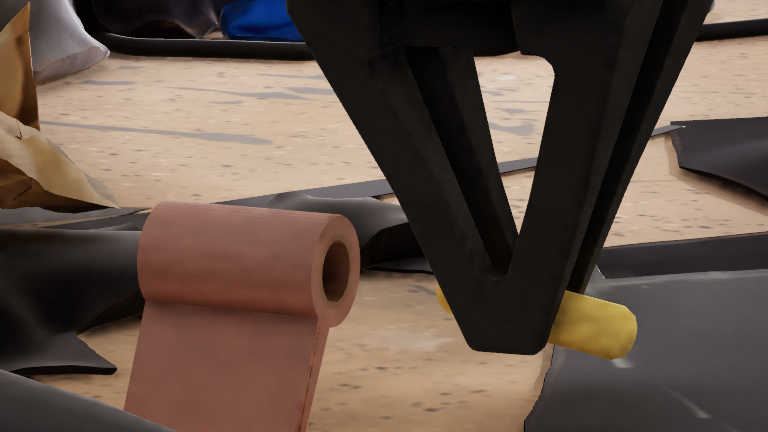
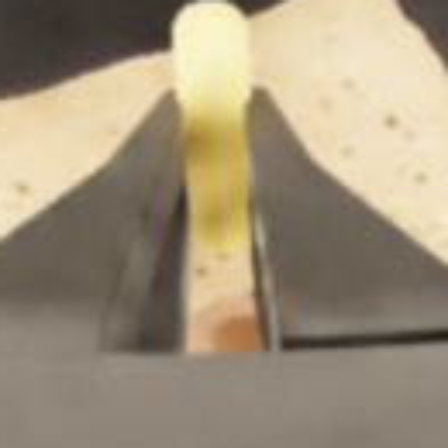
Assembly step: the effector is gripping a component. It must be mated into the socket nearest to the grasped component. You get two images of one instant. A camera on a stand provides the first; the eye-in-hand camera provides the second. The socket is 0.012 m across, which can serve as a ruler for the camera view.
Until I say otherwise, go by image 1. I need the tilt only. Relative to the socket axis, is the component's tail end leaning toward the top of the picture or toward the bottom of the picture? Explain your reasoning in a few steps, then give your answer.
Leading end at (441, 285)
30 mm back along its center line: (586, 324)
If it were straight, that would be at (588, 299)
The difference has a component of 25.4 px toward the bottom of the picture
At about 5.36 px/mm, that's 25.4 / 5.36 = 4.7 mm
Its tail end leans asin(4.7 / 30) = 9° that way, so its leading end points toward the top of the picture
Final answer: down

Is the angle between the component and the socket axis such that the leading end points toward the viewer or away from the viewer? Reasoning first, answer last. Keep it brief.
If it were straight, the component would be seen about 67° from end-on
It's seen about 69° from end-on
Its tail end leans 69 - 67 = 2° away from the viewer, so its leading end points toward the viewer
Final answer: toward

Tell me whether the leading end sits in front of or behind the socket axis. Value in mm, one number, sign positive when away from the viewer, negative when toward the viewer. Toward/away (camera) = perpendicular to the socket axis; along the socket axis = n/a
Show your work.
Image 1: leading end at (441, 285), socket at (336, 271)
Image 2: leading end at (222, 243), socket at (244, 342)
Let g be the gap along the axis, d the offset away from image 1's camera, and s the offset downward in image 1
s ≈ 0.7 mm
In image 1 it looks 20.3 mm out along the axis: 0.9 g + 0.43 d = 20.3
In image 2 it looks -2.4 mm across the axis (right is positive): -0.96 d + 0.29 s = -2.4
Solving: g = 21.3 mm, d = 2.7 mm
Final answer: 2.7

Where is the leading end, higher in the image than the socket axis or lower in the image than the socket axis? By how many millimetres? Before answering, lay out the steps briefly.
Leading end at (441, 285), socket at (336, 271)
Gap along the axis ≈ 21.2 mm
Pushed straight in, it lands at (341, 275)
Its miss has a component of 3.9 px toward the bottom of the picture
Scale that way ≈ 5.17 px/mm
Offset = 3.9 / 5.17 = 0.8 mm
Final answer: 0.8 mm lower
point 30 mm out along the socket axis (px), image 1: (479, 284)
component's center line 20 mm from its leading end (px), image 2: (215, 129)
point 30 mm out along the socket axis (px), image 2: (236, 206)
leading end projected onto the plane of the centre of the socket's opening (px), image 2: (229, 337)

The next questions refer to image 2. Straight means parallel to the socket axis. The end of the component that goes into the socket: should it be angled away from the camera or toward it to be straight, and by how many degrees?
Away from the camera, 9°

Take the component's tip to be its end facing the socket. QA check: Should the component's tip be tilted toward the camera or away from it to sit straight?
The tip should be tilted 9° away from the camera.
